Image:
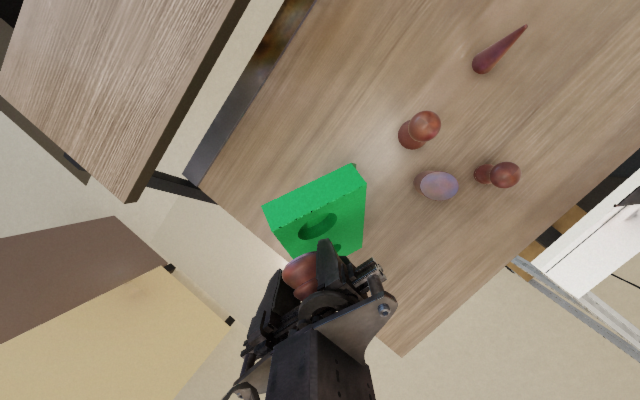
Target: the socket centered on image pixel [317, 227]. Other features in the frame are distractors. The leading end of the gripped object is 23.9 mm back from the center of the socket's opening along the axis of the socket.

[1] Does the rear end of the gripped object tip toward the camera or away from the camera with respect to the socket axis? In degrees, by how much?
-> Away, 4°
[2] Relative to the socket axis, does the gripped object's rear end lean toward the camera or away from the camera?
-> Away
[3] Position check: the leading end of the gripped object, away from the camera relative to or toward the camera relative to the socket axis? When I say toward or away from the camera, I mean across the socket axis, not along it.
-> Toward
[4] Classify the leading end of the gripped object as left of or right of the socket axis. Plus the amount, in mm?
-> Left, 23 mm
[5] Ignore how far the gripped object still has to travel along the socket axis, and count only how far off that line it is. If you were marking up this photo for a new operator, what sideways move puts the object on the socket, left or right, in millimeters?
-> Right, 23 mm
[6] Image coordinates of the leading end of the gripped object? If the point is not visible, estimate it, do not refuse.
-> x=301, y=260
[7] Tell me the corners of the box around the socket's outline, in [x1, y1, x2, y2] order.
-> [297, 212, 337, 239]
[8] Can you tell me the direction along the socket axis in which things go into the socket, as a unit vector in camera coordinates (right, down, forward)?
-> [-0.44, -0.74, 0.51]
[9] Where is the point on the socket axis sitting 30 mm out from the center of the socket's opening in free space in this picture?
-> x=334, y=258
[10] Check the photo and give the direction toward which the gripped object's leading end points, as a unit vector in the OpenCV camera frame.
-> [-0.43, -0.78, 0.45]
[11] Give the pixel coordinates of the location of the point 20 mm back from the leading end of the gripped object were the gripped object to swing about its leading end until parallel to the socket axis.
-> x=313, y=286
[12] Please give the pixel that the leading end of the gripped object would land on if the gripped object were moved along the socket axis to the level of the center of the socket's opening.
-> x=289, y=234
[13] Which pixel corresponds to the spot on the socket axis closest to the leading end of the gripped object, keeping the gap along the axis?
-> x=331, y=251
